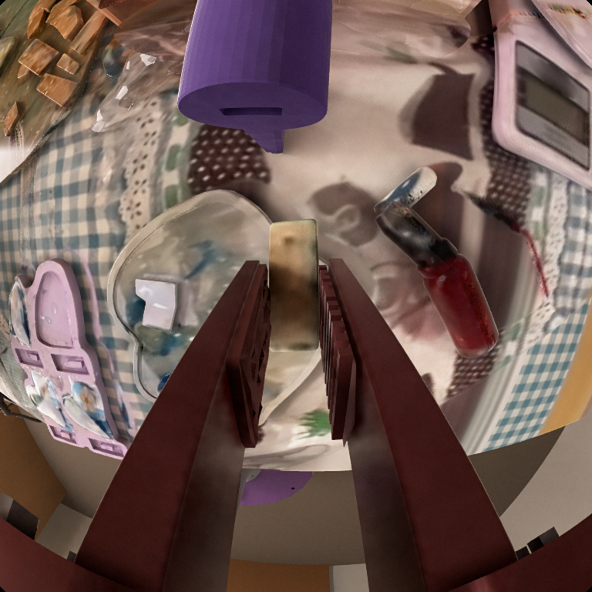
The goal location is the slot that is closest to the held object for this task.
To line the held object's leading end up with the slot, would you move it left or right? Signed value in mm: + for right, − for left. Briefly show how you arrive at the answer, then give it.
Leading end at (294, 219), slot at (251, 111)
Gap along the axis ≈ 28.1 mm
Pushed straight in, it lands at (301, 121)
Its miss has a component of 50.3 px right
Scale that way ≈ 3.81 px/mm
Offset = 50.3 / 3.81 = 13.2 mm
Answer: -13.2
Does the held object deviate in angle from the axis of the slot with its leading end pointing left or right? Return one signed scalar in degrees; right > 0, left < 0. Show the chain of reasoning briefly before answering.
Leading end at (294, 219)
30 mm back along its center line: (296, 325)
If it were straight, that would be at (287, 321)
The difference has a component of 7.4 px right
At about 3.38 px/mm, that's 7.4 / 3.38 = 2.2 mm
Its back end leans asin(2.2 / 30) = 4° that way, so its leading end points left
Answer: -4
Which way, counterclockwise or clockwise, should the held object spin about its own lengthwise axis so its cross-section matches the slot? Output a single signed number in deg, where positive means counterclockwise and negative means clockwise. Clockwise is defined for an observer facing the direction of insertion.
-8
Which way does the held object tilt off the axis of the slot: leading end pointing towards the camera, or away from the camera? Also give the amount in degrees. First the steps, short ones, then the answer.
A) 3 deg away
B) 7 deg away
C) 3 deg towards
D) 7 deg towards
Leading end at (294, 219)
30 mm back along its center line: (296, 325)
If it were straight, that would be at (287, 321)
The difference has a component of 5.1 px towards the camera
At about 1.34 px/mm, that's 5.1 / 1.34 = 3.8 mm
Its back end leans asin(3.8 / 30) = 7° that way, so its leading end points away from the camera
Answer: B
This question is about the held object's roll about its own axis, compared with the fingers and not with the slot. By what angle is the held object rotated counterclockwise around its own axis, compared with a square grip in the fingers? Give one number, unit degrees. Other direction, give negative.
9
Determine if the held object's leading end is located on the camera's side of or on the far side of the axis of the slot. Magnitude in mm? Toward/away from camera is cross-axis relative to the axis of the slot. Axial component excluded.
Far side, 6.5 mm
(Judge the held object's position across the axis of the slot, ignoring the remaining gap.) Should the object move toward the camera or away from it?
toward
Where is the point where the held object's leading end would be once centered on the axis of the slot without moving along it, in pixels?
(244, 217)
